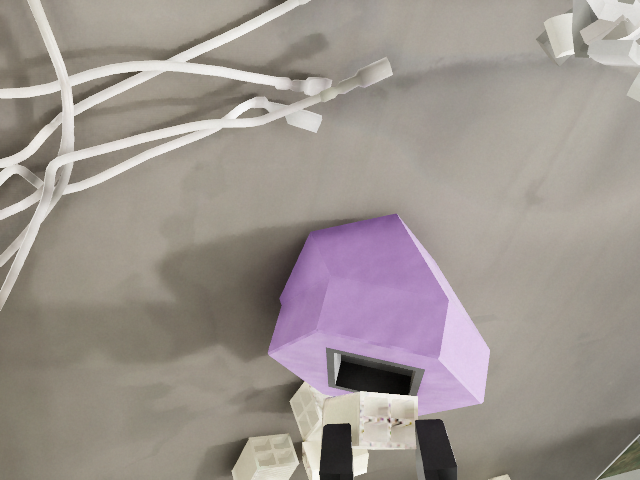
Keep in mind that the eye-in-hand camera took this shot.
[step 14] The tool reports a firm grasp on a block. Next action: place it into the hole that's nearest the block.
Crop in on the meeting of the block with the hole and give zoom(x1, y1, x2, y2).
zoom(330, 310, 500, 480)
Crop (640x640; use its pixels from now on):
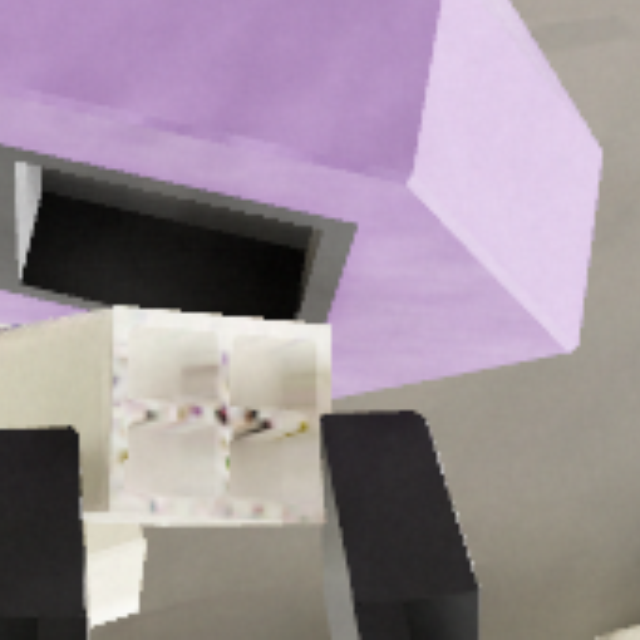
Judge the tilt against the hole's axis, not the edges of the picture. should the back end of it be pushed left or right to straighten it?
left
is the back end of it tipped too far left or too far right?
right
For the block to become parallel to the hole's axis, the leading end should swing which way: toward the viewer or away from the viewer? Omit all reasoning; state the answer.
away
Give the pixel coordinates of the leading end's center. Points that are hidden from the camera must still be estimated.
(145, 328)
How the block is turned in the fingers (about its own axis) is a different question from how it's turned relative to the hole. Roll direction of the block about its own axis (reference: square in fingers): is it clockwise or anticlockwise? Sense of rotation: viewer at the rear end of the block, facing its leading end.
clockwise
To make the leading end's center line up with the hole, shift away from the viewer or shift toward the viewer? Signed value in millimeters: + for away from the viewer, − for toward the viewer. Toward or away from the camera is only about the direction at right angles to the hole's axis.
0.5
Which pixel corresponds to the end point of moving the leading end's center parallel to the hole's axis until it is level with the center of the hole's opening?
(160, 257)
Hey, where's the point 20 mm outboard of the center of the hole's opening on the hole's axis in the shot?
(103, 522)
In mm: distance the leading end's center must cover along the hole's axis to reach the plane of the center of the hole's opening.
5.6 mm
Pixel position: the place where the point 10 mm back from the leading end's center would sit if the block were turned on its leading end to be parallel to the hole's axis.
(116, 460)
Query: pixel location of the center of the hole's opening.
(159, 259)
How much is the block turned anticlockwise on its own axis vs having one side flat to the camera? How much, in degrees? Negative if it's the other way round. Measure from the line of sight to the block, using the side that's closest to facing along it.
-28
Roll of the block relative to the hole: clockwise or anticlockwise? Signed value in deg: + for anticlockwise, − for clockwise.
-27
